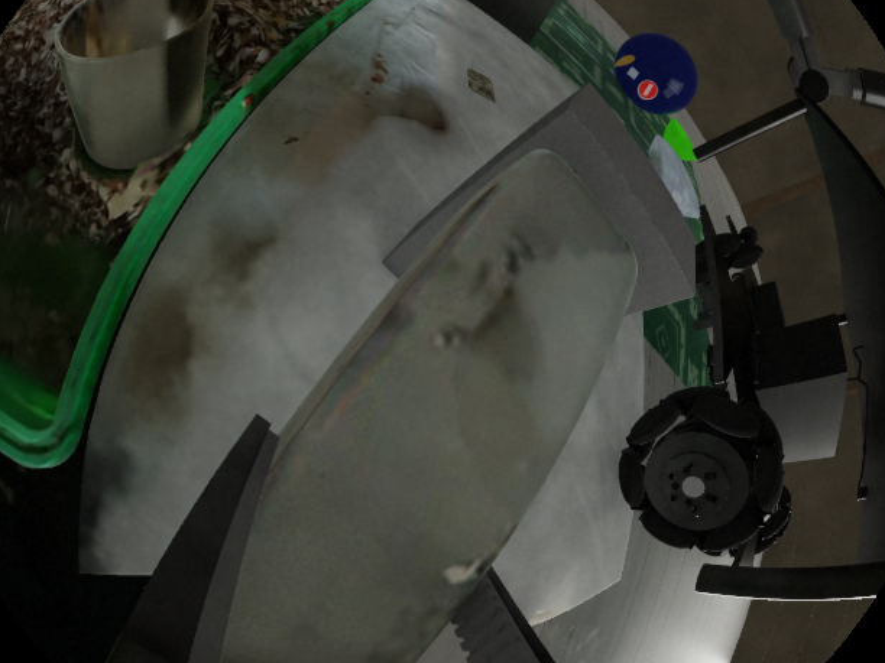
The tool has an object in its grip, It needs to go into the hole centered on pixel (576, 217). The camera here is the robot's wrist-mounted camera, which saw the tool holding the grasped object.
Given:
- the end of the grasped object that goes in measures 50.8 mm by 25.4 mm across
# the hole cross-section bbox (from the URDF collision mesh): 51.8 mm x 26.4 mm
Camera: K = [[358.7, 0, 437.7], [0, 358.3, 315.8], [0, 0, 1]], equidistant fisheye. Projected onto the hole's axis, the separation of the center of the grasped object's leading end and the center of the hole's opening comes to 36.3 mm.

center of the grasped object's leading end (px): (570, 215)
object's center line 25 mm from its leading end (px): (538, 272)
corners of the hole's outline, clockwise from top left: (515, 185), (561, 154), (634, 252), (586, 271)
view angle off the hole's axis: 35°
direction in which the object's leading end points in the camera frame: [0.55, -0.76, 0.36]
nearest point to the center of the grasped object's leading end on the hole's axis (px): (552, 271)
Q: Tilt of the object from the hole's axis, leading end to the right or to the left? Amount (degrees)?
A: 3° right
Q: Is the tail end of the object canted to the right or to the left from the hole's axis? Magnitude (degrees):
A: 3° left
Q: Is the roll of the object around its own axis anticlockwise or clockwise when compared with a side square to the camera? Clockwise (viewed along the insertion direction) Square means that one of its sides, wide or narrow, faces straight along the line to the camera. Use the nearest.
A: clockwise
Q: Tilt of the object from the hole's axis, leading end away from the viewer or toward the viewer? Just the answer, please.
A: toward
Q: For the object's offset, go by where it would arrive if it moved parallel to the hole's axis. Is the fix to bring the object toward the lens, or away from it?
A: Away from the lens, 24.9 mm.
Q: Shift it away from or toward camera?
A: Away
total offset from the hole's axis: 25.0 mm
